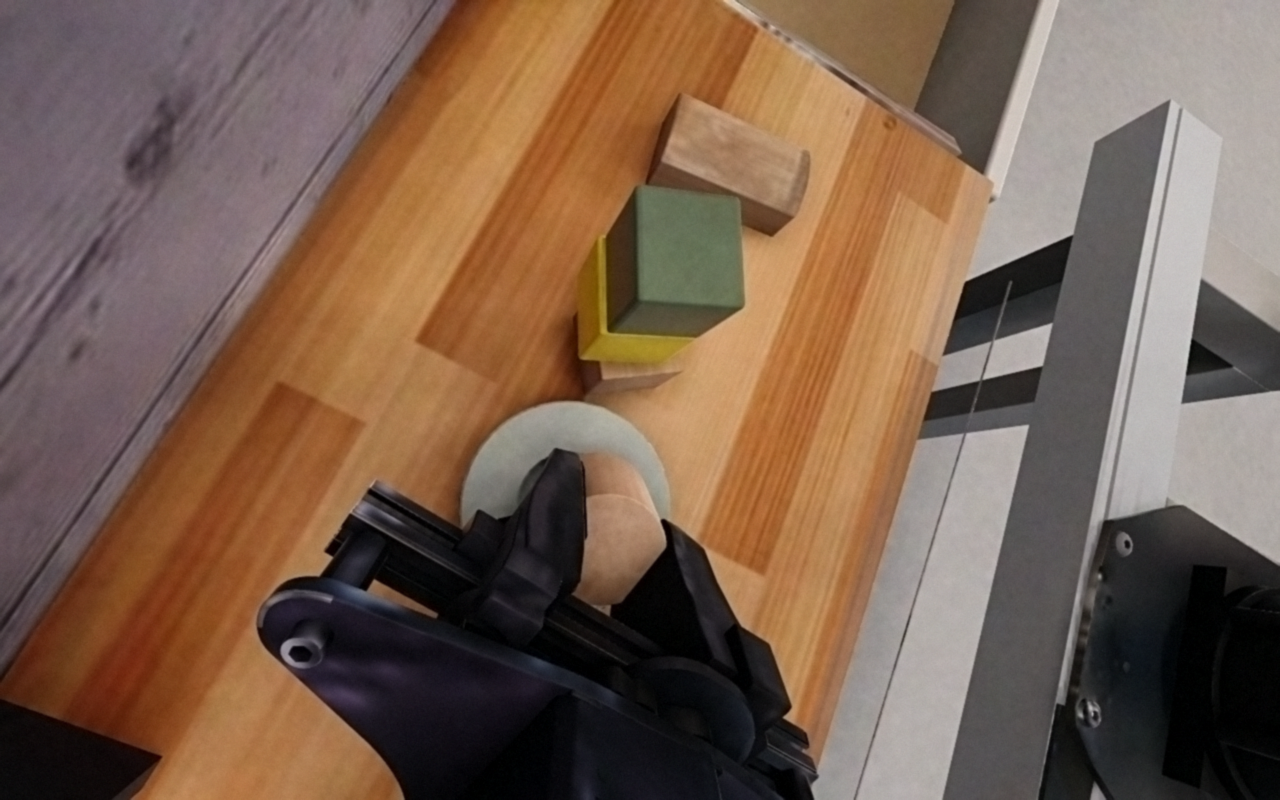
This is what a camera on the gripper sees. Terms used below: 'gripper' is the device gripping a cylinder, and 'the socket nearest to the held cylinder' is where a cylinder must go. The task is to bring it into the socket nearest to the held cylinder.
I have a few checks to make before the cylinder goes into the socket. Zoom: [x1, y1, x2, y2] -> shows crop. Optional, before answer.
[460, 370, 710, 620]
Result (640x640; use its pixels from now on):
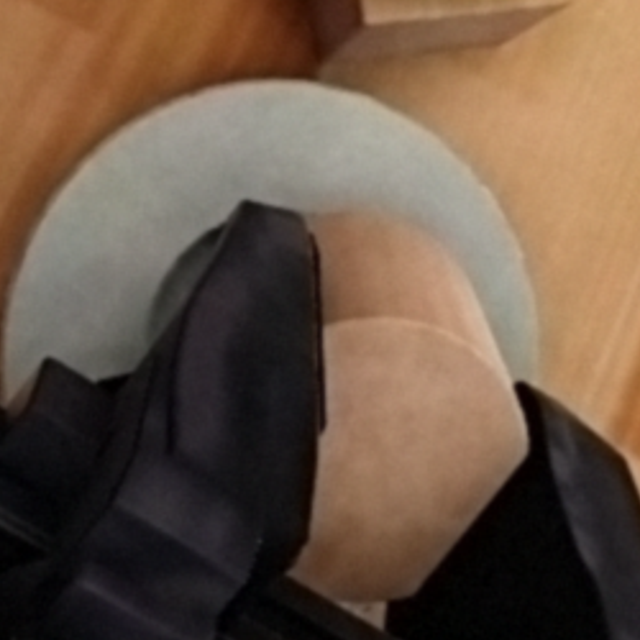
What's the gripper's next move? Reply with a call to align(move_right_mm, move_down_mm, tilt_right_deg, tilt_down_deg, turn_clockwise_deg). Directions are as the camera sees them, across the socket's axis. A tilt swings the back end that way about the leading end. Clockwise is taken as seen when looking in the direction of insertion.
align(-5.3, 1.3, 8, -25, 0)
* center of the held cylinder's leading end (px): (349, 334)
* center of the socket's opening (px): (283, 347)
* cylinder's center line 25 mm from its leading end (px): (367, 448)
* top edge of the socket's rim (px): (286, 208)
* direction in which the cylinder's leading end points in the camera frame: [-0.14, -0.25, 0.96]
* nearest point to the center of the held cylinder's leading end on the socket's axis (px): (300, 347)
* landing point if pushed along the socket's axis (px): (330, 335)
